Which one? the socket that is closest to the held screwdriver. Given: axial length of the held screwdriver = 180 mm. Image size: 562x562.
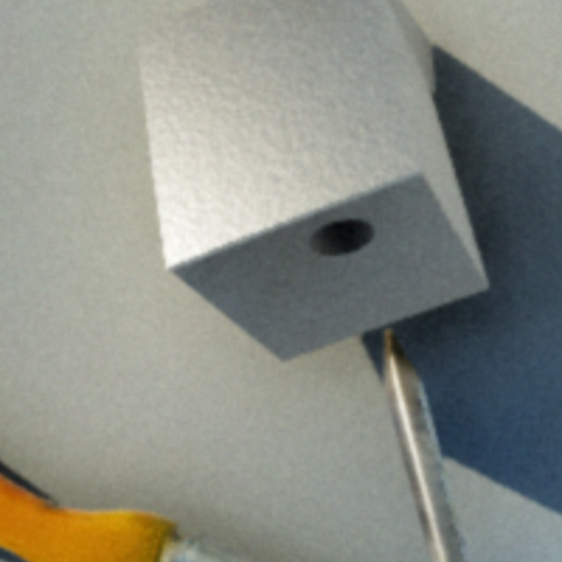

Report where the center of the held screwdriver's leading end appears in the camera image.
[388, 330]

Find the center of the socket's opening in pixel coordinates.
[341, 238]

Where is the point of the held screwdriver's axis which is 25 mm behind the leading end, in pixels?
[436, 518]

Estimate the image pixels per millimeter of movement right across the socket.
7.4

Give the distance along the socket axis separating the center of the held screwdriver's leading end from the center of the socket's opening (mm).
16.3 mm

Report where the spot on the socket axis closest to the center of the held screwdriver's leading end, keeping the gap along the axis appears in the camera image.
[367, 345]

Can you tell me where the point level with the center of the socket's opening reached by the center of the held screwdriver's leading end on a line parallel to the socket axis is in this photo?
[361, 221]

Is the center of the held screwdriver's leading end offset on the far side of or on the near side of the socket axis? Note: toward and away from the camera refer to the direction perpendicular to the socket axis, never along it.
near side

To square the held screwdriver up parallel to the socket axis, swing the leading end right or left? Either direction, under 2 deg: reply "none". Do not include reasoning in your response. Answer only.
none
